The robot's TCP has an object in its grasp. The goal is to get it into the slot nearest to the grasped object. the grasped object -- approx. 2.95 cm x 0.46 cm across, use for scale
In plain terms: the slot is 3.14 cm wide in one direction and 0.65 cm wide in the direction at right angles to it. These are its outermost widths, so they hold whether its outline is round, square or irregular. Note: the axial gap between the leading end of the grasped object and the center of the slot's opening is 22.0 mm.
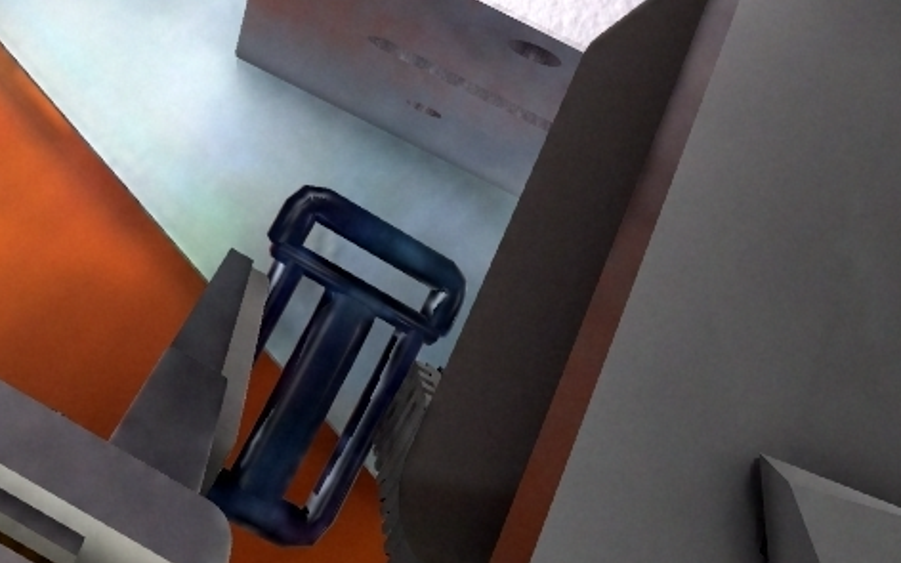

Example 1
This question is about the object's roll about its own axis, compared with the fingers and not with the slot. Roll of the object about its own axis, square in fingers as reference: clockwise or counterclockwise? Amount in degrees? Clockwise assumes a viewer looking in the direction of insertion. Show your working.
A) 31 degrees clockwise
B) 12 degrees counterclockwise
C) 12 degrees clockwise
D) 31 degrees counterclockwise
Across its leading end, its midline runs from (308, 176) to (470, 271)
Square in the fingers, that would run from (305, 176) to (476, 273)
So it's rolled about 12° clockwise
Answer: C
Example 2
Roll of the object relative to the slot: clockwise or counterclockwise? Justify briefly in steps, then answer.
Across its leading end, its midline runs from (308, 176) to (470, 271)
Matched to the slot, that would run from (305, 176) to (476, 273)
So it's rolled about 11° clockwise
Answer: Clockwise
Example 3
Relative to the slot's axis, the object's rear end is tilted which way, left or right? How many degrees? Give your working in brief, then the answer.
Leading end at (390, 224)
30 mm back along its center line: (285, 424)
If it were straight, that would be at (296, 431)
The difference has a component of 12.3 px left
At about 7.62 px/mm, that's 12.3 / 7.62 = 1.6 mm
Its rear end leans asin(1.6 / 30) = 3° that way, so its leading end points right
Answer: 3 degrees left
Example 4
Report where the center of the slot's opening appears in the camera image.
(468, 86)
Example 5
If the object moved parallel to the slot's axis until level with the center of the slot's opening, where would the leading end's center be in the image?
(454, 84)
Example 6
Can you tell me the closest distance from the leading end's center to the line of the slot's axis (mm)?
2.9
